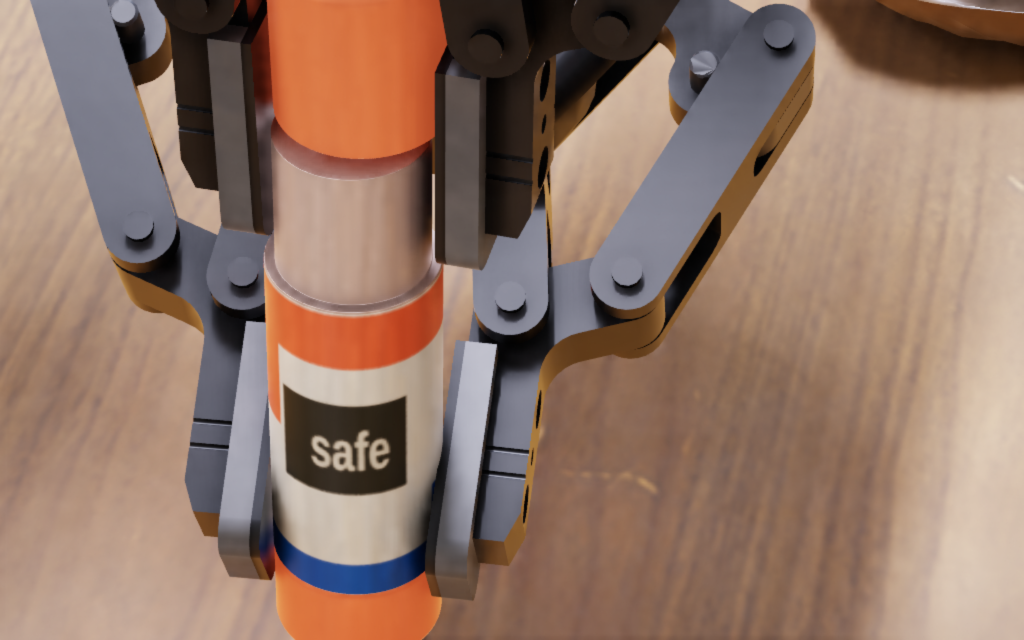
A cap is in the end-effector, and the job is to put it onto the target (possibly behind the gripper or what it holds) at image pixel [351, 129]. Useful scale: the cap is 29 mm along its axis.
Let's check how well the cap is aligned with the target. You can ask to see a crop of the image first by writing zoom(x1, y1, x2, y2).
zoom(130, 0, 500, 370)
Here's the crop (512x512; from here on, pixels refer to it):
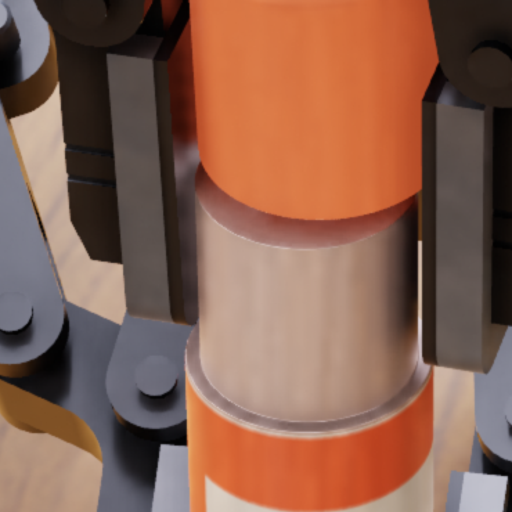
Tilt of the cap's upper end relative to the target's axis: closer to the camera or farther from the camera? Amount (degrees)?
Closer, 1°
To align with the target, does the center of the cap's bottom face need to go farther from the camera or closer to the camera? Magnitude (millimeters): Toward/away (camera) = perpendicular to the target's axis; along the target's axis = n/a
Closer, 3.1 mm
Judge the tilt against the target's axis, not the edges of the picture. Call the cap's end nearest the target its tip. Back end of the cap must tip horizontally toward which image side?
Right
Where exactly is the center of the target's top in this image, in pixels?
(306, 179)
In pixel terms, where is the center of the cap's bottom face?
(324, 140)
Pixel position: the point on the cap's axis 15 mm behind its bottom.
(319, 27)
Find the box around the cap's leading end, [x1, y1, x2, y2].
[198, 62, 451, 220]
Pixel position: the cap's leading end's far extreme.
(323, 62)
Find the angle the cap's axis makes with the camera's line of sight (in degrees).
52°
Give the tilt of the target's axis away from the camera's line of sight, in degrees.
52°
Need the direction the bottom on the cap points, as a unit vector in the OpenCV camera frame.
[0.01, 0.75, 0.67]
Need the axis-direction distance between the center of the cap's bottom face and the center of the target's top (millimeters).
2.8 mm
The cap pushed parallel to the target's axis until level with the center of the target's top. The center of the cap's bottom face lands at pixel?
(325, 160)
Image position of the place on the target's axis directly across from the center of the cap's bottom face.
(306, 158)
